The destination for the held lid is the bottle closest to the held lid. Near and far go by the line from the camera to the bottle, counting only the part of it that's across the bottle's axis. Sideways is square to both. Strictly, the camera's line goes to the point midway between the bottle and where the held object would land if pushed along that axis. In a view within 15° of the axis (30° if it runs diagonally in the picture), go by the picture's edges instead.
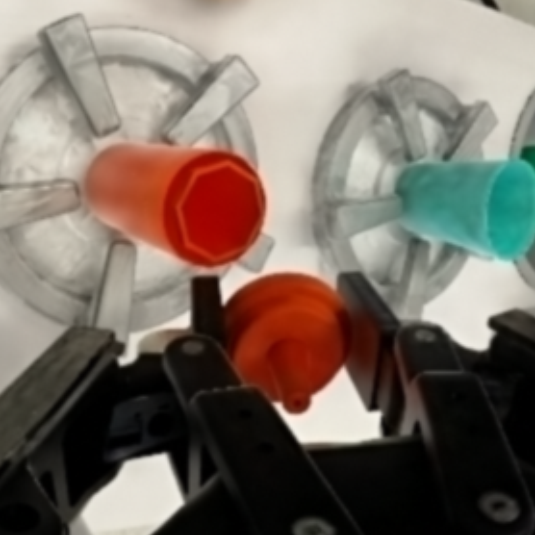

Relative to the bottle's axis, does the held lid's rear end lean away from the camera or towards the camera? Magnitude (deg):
19° towards

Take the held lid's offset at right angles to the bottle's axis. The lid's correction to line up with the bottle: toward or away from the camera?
Toward

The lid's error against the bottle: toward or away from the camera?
Away

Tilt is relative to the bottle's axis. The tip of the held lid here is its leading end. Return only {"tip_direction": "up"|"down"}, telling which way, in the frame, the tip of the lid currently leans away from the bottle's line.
{"tip_direction": "up"}

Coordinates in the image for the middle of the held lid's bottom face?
(282, 333)

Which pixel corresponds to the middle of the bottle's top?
(222, 211)

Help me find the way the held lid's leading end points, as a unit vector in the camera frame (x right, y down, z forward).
[0.05, -0.26, 0.96]

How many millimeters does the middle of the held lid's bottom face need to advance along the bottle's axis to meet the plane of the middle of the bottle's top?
30.3 mm

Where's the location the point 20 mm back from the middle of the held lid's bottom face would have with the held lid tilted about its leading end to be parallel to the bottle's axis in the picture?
(329, 357)

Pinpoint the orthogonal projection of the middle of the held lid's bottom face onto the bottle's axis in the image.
(281, 226)

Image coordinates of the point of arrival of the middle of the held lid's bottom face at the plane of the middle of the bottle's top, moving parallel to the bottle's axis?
(225, 304)
